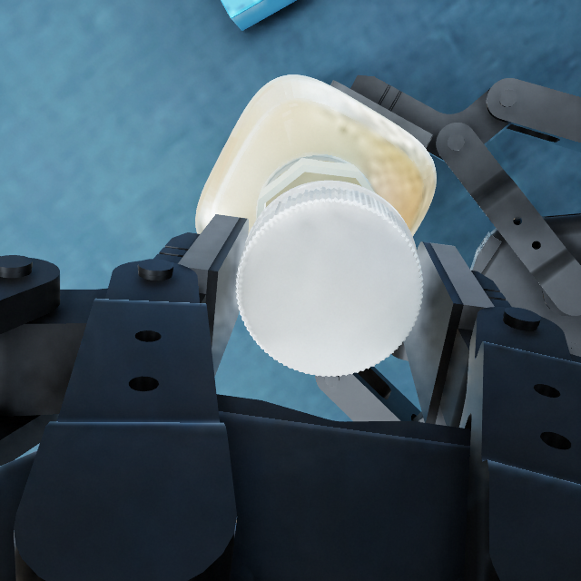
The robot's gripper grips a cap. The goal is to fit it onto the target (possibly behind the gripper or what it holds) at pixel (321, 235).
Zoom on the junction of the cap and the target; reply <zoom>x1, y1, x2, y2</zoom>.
<zoom>160, 80, 520, 440</zoom>
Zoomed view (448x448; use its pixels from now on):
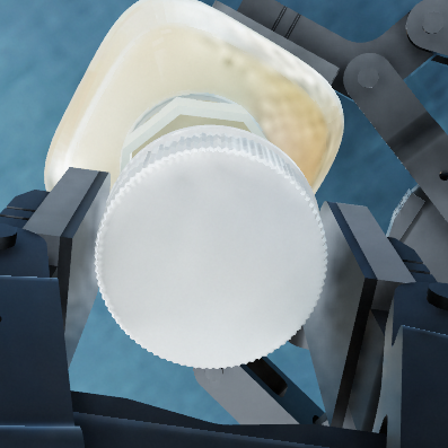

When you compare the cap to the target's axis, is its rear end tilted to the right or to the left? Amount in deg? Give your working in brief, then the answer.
Leading end at [210, 232]
10 mm back along its center line: [210, 249]
If it were straight, that would be at [213, 249]
The difference has a component of 3.5 px to the left
At about 6.29 px/mm, that's 3.5 / 6.29 = 0.6 mm
Its rear end leans asin(0.6 / 10) = 3° that way, so its leading end points to the right
Answer: Left, 3°

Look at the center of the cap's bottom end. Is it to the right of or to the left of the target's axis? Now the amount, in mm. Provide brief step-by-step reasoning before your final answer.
Leading end at [210, 232], target at [200, 193]
Gap along the axis ≈ 4.9 mm
Pushed straight on, it lands at [208, 225]
Its miss has a component of 8.9 px to the right
Scale that way ≈ 5.68 px/mm
Offset = 8.9 / 5.68 = 1.6 mm
Answer: Right, 1.6 mm

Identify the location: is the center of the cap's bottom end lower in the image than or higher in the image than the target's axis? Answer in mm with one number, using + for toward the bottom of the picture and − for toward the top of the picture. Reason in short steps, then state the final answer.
Leading end at [210, 232], target at [200, 193]
Gap along the axis ≈ 4.9 mm
Pushed straight on, it lands at [208, 225]
Its miss has a component of 32.1 px toward the bottom of the picture
Scale that way ≈ 5.53 px/mm
Offset = 32.1 / 5.53 = 5.8 mm
Answer: 5.8

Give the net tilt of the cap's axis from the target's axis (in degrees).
3°

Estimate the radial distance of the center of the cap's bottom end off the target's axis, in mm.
6.0 mm
